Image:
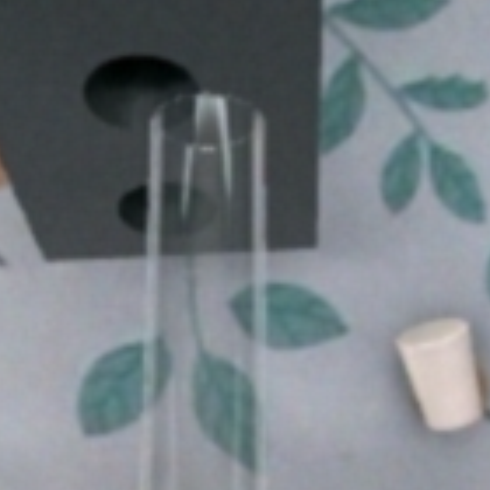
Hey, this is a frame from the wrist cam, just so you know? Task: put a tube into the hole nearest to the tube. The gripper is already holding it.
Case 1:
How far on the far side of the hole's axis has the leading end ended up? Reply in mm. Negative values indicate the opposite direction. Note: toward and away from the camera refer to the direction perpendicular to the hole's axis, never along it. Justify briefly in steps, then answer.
Leading end at (207, 121), hole at (142, 95)
Gap along the axis ≈ 4.5 mm
Pushed straight in, it lands at (207, 101)
Its miss has a component of 4.8 px away from the camera
Scale that way ≈ 3.66 px/mm
Offset = 4.8 / 3.66 = 1.3 mm
Answer: +1.3
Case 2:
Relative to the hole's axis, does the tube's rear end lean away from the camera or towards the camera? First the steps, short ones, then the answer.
If it were straight, the tube would be seen about 52° from end-on
It's seen about 61° from end-on
Its rear end leans 61 - 52 = 9° away from the camera, so its leading end points towards the camera
Answer: Away
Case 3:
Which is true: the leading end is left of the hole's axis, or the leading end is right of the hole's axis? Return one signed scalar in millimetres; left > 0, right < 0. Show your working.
Leading end at (207, 121), hole at (142, 95)
Gap along the axis ≈ 4.5 mm
Pushed straight in, it lands at (207, 101)
Its miss has a component of 65.4 px right
Scale that way ≈ 5.64 px/mm
Offset = 65.4 / 5.64 = 11.6 mm
Answer: -11.6
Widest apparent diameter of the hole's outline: 117 px
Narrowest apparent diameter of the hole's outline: 76 px
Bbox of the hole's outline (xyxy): [83, 55, 200, 131]
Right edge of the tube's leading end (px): (263, 123)
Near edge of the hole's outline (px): (140, 54)
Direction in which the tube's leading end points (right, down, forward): [0.01, -0.95, 0.31]
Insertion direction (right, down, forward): [0.00, -0.89, 0.46]
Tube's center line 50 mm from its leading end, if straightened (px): (208, 382)
